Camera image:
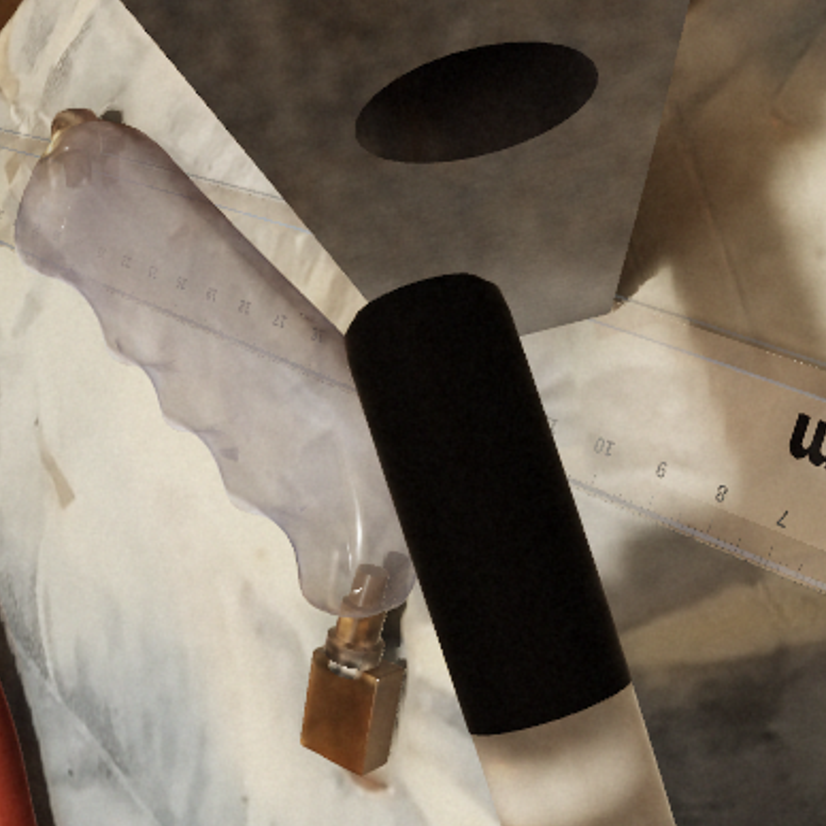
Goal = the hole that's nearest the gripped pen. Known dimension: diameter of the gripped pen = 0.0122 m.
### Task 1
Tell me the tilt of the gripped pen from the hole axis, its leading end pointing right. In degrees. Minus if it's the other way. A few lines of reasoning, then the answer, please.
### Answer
Leading end at (416, 300)
30 mm back along its center line: (548, 698)
If it were straight, that would be at (513, 707)
The difference has a component of 35.5 px right
At about 14.23 px/mm, that's 35.5 / 14.23 = 2.5 mm
Its tail end leans asin(2.5 / 30) = 5° that way, so its leading end points left
Answer: -5
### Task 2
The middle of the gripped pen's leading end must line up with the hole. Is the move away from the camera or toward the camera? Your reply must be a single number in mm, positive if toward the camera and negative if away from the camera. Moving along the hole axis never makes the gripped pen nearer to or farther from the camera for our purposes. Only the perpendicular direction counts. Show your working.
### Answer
Leading end at (416, 300), hole at (477, 108)
Gap along the axis ≈ 11.5 mm
Pushed straight in, it lands at (382, 158)
Its miss has a component of 25.2 px away from the camera
Scale that way ≈ 5.55 px/mm
Offset = 25.2 / 5.55 = 4.5 mm
Answer: 4.5
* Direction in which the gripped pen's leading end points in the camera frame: [-0.31, -0.94, 0.15]
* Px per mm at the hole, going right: 14.0
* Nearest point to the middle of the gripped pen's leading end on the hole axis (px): (519, 256)
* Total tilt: 5 degrees
